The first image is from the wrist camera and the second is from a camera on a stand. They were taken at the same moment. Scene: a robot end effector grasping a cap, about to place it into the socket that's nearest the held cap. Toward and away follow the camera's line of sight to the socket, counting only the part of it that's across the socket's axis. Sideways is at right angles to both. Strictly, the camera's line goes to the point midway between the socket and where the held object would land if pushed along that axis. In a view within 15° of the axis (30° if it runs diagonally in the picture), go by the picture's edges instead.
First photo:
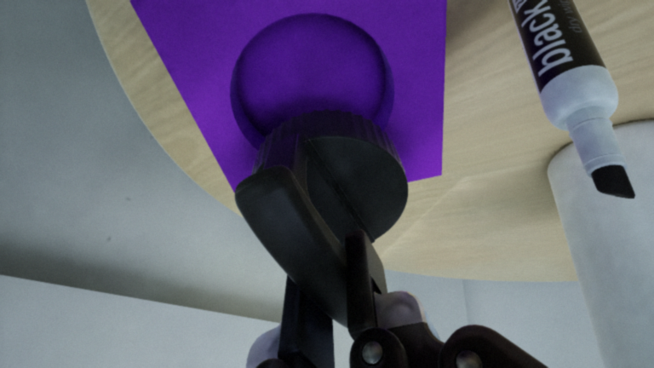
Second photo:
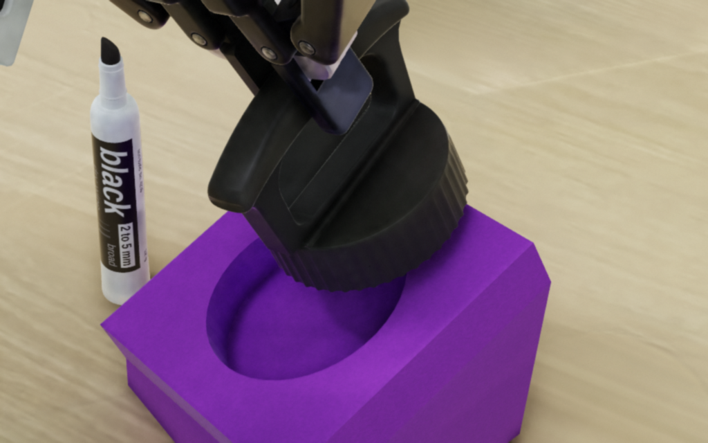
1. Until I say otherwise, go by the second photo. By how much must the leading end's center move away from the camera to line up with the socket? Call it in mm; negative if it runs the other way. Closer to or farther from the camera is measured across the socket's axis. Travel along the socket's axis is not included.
-8.2
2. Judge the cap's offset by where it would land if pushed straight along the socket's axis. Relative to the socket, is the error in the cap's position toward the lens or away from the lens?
Away from the lens
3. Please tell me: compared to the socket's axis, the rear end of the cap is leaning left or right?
right
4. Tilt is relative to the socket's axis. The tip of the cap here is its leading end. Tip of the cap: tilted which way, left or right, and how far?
2° to the left
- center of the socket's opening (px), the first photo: [313, 104]
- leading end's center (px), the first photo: [326, 174]
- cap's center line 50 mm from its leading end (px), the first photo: [334, 260]
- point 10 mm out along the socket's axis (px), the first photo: [314, 114]
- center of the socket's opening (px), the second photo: [304, 291]
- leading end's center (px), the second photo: [367, 211]
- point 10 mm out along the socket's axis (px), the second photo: [292, 272]
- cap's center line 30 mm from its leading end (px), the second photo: [336, 148]
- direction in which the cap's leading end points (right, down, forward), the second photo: [0.33, 0.66, 0.68]
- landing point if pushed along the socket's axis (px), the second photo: [377, 229]
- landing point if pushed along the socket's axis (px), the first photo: [325, 163]
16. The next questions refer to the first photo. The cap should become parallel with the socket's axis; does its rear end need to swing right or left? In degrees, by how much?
right, 1°
